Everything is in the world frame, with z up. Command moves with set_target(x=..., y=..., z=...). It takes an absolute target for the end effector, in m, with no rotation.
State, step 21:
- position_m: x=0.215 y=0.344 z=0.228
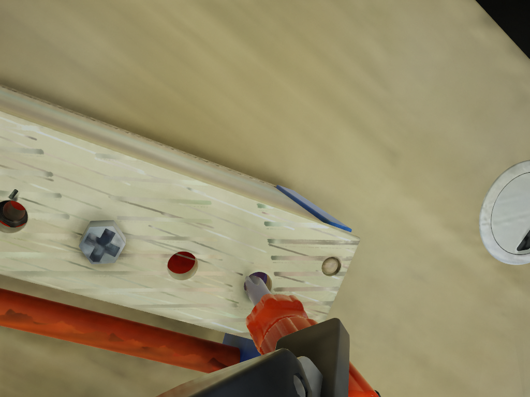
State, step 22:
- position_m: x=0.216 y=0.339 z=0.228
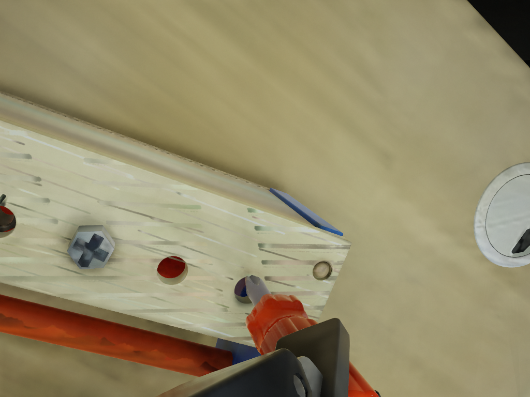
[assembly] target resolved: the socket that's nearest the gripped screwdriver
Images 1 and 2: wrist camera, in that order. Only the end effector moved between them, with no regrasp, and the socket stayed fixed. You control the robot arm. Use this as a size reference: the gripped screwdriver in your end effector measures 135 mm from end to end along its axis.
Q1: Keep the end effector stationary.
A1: set_target(x=0.216, y=0.339, z=0.228)

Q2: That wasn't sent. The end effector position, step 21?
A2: x=0.215 y=0.344 z=0.228

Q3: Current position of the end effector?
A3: x=0.216 y=0.339 z=0.228
